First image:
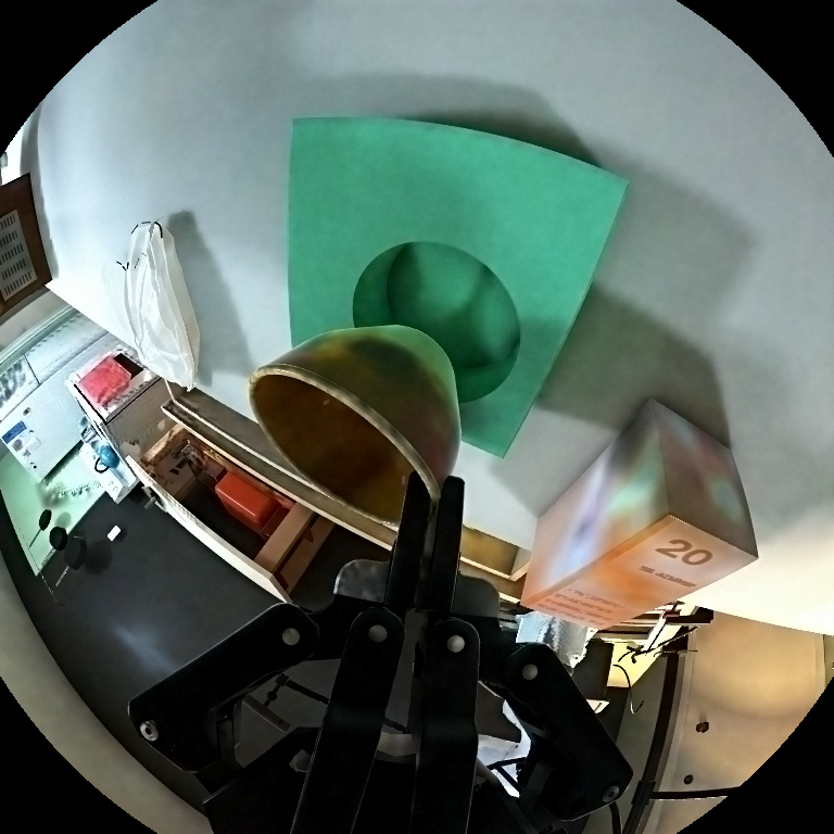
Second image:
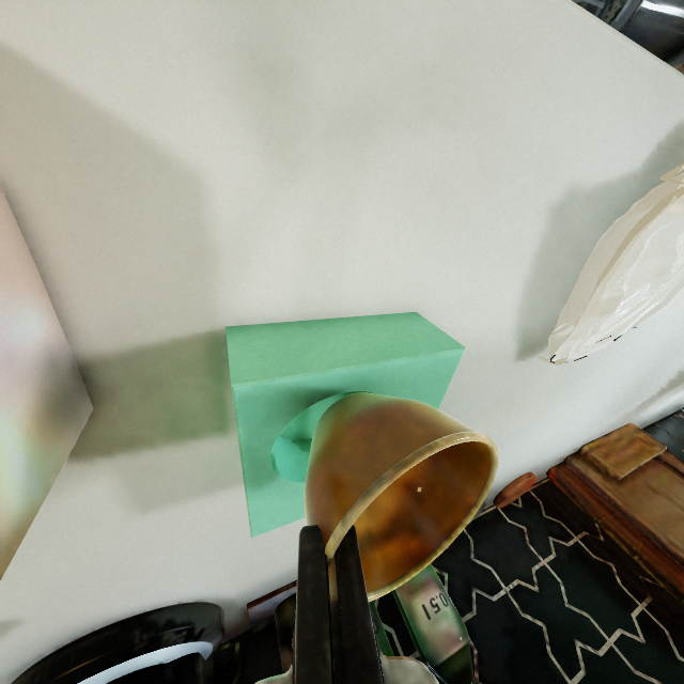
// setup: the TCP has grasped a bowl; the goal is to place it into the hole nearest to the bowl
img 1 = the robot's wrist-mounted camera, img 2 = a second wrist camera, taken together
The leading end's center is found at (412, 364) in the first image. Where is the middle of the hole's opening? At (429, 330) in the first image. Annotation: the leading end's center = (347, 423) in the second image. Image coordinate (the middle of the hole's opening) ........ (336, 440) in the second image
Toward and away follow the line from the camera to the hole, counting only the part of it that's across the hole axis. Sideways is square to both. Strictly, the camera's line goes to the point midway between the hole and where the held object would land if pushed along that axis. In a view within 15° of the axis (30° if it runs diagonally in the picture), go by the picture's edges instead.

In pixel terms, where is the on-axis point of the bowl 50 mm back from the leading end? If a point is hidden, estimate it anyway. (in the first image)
(334, 459)
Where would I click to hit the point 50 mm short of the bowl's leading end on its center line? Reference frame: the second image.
(420, 521)
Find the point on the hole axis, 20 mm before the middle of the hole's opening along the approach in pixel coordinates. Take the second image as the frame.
(352, 476)
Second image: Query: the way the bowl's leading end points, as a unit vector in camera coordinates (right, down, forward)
[-0.46, -0.40, 0.80]
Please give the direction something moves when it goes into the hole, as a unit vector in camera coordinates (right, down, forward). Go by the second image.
[-0.38, -0.52, 0.76]
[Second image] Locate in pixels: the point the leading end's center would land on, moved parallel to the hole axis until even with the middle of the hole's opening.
(345, 418)
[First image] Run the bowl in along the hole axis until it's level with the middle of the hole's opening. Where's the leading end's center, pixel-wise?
(415, 360)
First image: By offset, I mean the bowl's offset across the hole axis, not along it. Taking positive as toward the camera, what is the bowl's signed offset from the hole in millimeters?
-15 mm
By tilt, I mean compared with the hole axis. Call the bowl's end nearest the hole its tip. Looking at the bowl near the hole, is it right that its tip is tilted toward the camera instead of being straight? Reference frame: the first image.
Yes
